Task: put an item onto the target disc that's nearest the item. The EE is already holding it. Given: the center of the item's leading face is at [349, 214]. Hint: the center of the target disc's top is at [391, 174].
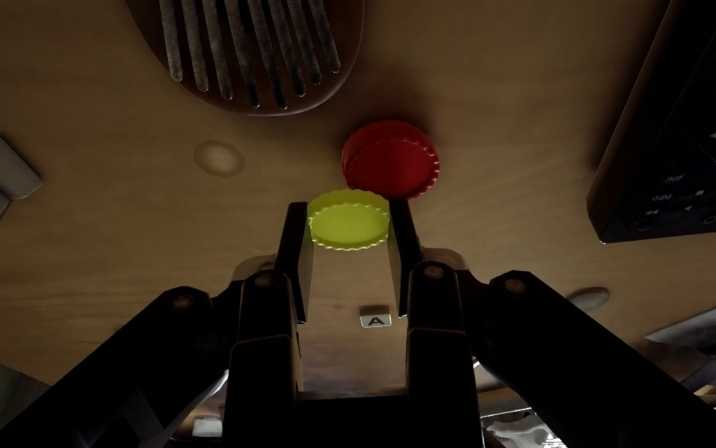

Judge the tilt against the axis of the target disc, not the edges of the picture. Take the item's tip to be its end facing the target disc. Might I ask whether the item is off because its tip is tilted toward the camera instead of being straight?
Yes
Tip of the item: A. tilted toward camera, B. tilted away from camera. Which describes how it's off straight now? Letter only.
A
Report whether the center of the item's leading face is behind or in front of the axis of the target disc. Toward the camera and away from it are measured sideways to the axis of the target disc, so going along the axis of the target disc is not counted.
Behind
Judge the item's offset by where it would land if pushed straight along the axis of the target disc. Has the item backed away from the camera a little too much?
Yes
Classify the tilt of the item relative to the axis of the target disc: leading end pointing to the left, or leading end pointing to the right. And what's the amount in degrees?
Left, 0.6 degrees
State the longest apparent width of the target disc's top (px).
96 px
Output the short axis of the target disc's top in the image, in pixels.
68 px
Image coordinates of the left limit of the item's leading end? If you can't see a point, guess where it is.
[304, 217]
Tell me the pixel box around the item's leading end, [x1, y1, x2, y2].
[304, 188, 393, 237]
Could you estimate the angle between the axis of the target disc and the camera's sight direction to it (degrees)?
45.9 degrees
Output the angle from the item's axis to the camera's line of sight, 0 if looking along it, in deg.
57.1 degrees
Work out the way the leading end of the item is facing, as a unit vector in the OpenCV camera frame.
[-0.04, -0.85, 0.52]
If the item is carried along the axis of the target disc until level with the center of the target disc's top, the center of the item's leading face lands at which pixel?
[348, 204]
